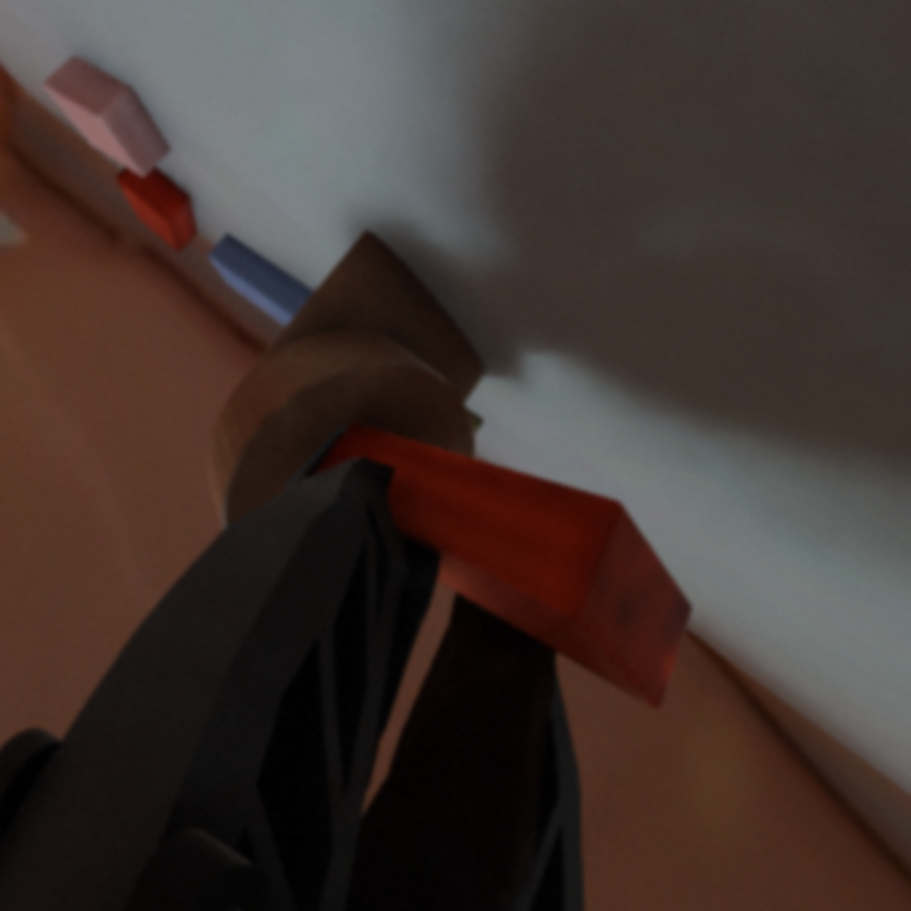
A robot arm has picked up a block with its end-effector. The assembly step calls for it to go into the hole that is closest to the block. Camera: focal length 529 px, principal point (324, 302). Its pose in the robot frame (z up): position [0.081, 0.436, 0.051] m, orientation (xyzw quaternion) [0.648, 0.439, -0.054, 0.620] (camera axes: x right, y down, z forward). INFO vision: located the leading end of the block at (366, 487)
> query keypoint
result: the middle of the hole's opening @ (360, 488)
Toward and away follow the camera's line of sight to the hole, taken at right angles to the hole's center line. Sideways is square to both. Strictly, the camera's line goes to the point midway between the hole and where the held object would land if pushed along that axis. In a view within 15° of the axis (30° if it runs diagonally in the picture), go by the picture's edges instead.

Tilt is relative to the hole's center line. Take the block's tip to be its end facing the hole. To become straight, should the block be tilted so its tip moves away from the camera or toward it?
It should be tilted so its tip moves toward the camera.
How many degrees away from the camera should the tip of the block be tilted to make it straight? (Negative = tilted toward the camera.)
-10°
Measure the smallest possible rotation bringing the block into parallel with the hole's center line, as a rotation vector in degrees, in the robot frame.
[21, 1, -5]
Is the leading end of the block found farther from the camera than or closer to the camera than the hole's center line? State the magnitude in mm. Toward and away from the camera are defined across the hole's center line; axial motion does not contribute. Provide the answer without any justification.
closer, 3 mm
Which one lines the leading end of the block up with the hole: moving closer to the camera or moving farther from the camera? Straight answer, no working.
farther
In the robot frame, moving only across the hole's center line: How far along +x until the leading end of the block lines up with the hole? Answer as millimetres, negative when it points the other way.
2
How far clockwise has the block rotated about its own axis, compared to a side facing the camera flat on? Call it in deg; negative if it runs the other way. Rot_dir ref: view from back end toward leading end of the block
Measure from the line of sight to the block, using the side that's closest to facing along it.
17
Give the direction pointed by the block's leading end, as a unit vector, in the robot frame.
[0.08, -0.98, 0.16]
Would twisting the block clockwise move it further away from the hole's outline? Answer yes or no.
Yes
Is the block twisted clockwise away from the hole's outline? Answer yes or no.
Yes
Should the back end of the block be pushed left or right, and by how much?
Left, 20°
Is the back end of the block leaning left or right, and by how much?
Right, 20°
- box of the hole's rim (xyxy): [291, 428, 421, 540]
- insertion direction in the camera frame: [-0.36, -0.31, 0.88]
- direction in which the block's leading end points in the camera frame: [-0.54, 0.02, 0.84]
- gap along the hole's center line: 4 mm
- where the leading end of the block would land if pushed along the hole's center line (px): (359, 477)
